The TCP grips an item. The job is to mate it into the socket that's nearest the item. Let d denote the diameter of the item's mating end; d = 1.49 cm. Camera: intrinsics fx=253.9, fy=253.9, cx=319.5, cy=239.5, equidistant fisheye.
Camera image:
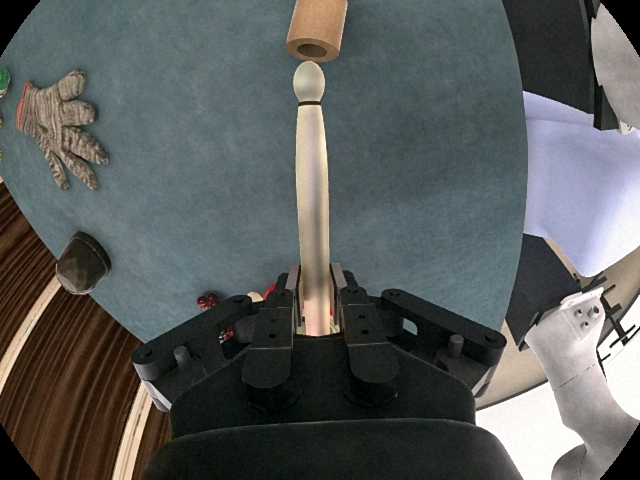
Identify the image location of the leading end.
x=308, y=61
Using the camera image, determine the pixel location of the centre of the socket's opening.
x=311, y=50
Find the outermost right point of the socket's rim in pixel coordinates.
x=327, y=53
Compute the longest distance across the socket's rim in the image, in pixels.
31 px
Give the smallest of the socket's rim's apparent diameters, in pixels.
13 px
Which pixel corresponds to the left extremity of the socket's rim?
x=296, y=48
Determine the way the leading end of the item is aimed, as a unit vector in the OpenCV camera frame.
[-0.03, -0.91, -0.41]
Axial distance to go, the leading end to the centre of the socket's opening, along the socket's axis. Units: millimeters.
12 mm
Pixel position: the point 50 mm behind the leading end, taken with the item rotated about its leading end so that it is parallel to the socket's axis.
x=291, y=158
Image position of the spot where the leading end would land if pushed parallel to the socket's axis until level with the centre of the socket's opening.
x=312, y=41
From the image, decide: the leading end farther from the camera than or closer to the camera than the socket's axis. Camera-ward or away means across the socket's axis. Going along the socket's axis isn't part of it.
closer
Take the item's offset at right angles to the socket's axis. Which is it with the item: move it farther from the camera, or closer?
Move it farther from the camera, 11 mm.
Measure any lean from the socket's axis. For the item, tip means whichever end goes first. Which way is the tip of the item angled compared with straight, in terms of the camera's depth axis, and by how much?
Toward the camera, 9°
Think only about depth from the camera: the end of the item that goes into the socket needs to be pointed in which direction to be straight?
Away from the camera
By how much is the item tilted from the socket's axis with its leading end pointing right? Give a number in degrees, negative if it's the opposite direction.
-11
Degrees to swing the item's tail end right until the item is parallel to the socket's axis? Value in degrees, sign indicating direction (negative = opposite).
-11
